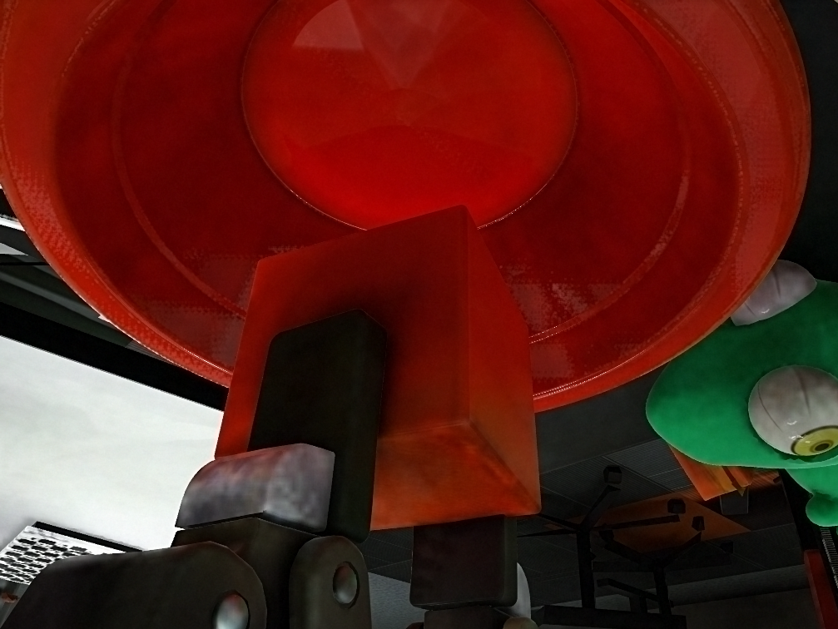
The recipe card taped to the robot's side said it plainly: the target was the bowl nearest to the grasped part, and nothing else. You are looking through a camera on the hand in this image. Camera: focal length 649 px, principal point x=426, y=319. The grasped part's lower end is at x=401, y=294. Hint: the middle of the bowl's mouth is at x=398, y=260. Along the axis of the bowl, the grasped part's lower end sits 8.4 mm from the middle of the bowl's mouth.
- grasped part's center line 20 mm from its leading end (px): x=396, y=369
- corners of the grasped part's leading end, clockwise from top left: x=256, y=257, x=465, y=200, x=529, y=326, x=355, y=360
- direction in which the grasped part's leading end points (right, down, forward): [0.03, -0.82, 0.57]
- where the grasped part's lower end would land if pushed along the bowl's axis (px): x=403, y=265
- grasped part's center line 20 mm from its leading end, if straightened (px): x=395, y=369
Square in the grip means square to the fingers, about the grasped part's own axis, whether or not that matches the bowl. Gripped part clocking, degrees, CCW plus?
-8°
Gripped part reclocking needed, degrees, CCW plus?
+8°
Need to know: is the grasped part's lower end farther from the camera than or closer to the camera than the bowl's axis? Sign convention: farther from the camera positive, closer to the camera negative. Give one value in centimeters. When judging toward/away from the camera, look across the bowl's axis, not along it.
+0.17
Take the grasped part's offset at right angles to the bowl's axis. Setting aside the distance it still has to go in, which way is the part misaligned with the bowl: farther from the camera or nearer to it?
Farther
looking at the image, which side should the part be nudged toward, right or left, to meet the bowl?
left
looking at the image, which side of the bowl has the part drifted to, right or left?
right
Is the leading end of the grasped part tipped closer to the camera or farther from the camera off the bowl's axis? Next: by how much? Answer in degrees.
0 degrees
